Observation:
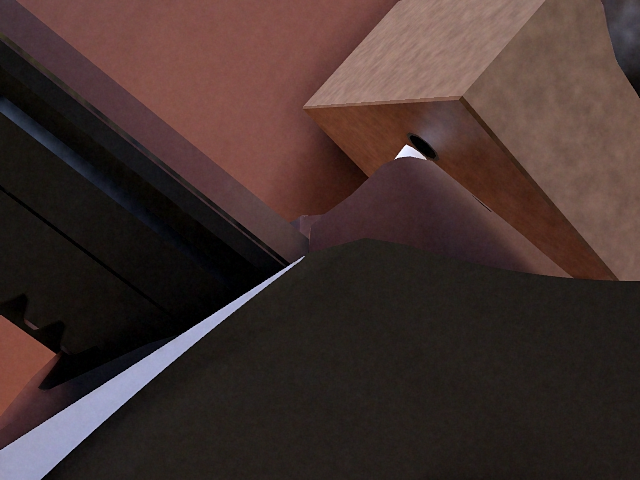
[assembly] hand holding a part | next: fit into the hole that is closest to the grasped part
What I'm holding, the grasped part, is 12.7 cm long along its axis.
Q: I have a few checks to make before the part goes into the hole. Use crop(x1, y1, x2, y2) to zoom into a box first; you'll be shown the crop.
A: crop(360, 110, 460, 210)
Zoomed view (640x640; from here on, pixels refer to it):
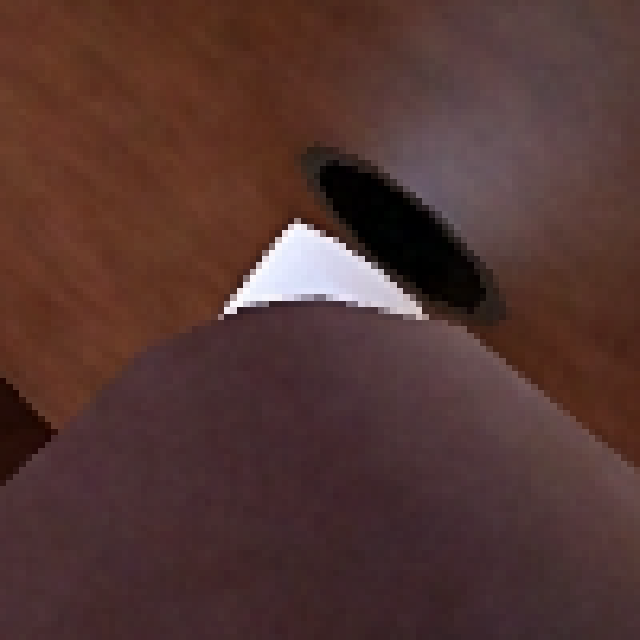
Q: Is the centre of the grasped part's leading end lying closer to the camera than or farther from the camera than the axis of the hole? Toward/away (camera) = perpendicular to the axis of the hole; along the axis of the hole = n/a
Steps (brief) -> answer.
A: Leading end at x=361, y=280, hole at x=402, y=237
Gap along the axis ≈ 1.0 mm
Pushed straight in, it lands at x=384, y=254
Its miss has a component of 25.2 px farther from the camera
Scale that way ≈ 10.51 px/mm
Offset = 25.2 / 10.51 = 2.4 mm
Answer: farther
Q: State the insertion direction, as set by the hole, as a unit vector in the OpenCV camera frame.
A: [0.65, -0.75, 0.11]
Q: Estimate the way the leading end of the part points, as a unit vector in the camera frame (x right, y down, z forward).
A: [0.61, -0.79, 0.02]
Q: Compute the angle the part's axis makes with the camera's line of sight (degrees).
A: 79°
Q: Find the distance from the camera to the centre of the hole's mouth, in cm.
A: 13.3 cm
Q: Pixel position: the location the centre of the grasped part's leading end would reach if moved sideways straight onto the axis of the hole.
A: x=379, y=263
